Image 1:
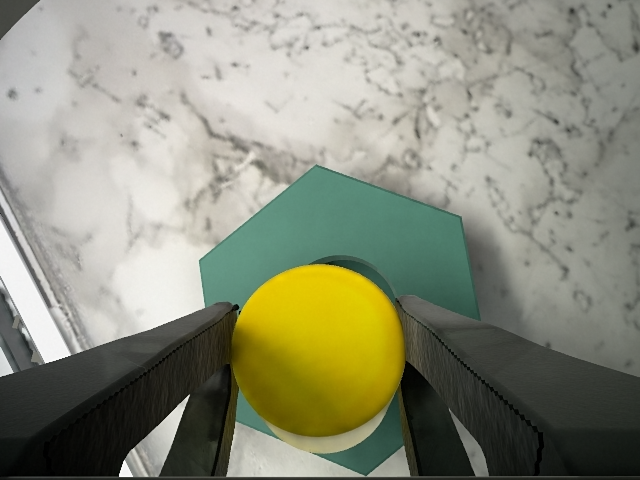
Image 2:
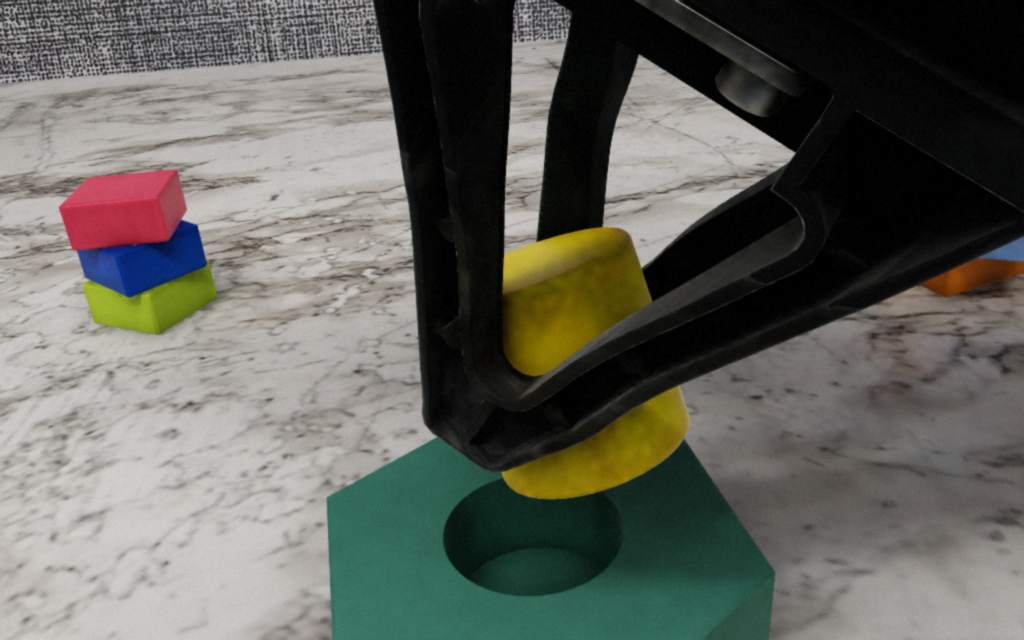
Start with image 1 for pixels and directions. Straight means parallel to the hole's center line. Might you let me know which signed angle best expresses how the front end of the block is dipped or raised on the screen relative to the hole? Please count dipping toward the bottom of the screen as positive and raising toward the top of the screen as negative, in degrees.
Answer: +20°
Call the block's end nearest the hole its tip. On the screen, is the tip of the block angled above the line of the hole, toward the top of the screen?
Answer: No
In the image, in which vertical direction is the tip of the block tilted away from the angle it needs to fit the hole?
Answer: Down
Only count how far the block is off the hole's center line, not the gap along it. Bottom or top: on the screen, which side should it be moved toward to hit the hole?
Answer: top
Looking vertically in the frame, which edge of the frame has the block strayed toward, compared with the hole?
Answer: The bottom edge
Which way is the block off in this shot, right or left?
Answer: It's off to the left.
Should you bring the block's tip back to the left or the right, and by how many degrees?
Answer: The right, 3°
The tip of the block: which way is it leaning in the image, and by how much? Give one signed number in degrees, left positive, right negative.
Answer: 3°
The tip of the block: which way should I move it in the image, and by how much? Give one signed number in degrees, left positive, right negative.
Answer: -3°
